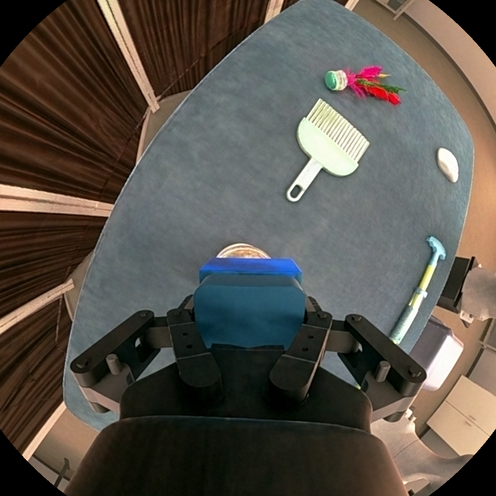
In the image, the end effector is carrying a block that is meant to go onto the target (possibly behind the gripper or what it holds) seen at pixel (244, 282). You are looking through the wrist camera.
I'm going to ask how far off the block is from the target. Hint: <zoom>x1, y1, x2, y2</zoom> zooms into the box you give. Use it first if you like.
<zoom>150, 220, 330, 400</zoom>
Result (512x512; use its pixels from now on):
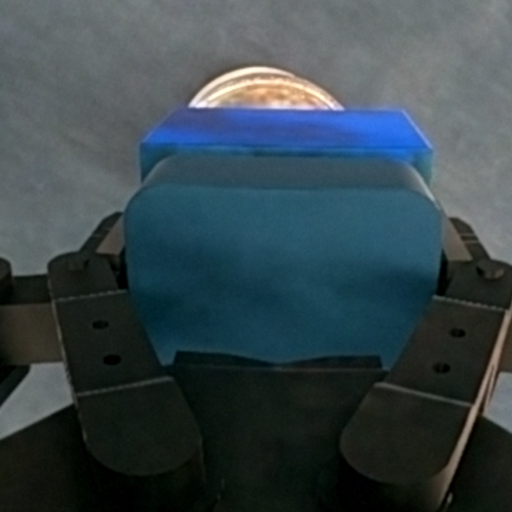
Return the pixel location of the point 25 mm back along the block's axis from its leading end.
(285, 256)
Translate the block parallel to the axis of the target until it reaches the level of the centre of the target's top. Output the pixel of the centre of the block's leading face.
(264, 156)
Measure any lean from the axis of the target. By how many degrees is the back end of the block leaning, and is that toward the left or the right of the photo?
8°, toward the left.
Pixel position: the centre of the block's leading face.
(287, 217)
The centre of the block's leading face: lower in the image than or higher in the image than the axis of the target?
Higher
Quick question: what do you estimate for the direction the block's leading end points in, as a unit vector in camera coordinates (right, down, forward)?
[0.04, -0.16, 0.99]
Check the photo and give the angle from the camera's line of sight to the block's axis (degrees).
23
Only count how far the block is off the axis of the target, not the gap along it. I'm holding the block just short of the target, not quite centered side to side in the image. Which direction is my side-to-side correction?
Rightward.
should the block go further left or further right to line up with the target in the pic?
further right
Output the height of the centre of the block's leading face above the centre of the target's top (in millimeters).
76.6
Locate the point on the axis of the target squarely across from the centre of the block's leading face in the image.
(291, 245)
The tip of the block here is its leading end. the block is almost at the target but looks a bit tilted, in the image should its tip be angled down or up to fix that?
its tip should be angled down.
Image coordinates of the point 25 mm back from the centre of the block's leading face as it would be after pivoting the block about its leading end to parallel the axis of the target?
(300, 250)
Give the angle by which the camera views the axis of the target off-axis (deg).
16
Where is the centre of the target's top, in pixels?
(267, 176)
